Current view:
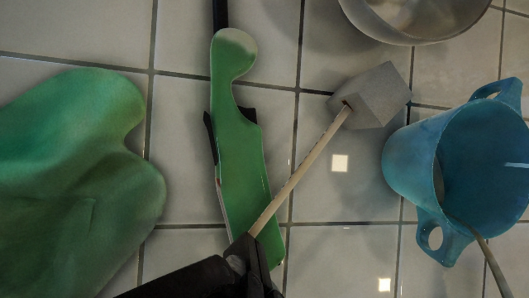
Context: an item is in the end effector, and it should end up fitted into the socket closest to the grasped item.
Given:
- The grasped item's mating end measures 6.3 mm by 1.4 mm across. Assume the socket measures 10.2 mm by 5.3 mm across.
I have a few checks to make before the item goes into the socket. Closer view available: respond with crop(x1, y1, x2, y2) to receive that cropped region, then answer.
crop(310, 70, 410, 170)
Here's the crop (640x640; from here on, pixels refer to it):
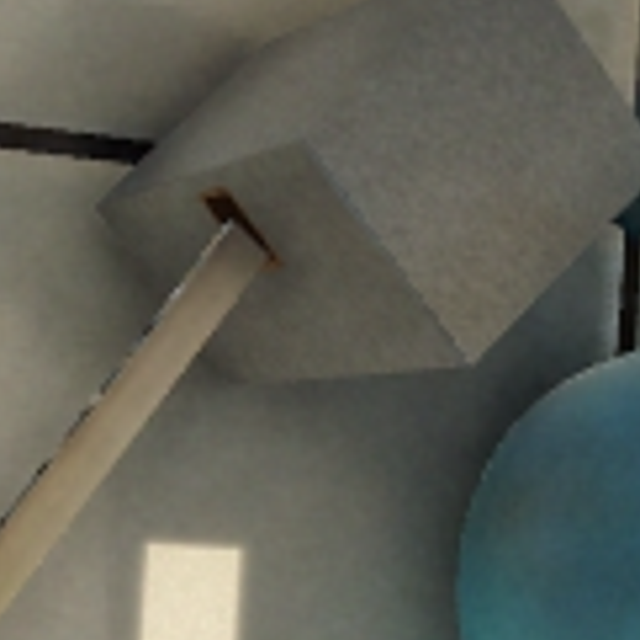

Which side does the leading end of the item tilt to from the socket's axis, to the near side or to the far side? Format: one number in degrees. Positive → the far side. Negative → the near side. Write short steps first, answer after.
If it were straight, the item would be seen about 60° from end-on
It's seen about 59° from end-on
Its back end leans 60 - 59 = 1° to the near side, so its leading end points to the far side
Answer: 1
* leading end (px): [248, 239]
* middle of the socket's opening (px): [240, 229]
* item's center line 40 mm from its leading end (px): [52, 497]
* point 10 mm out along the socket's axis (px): [183, 284]
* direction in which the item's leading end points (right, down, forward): [0.62, -0.75, 0.21]
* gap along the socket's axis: 1.1 mm
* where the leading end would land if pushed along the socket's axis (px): [255, 232]
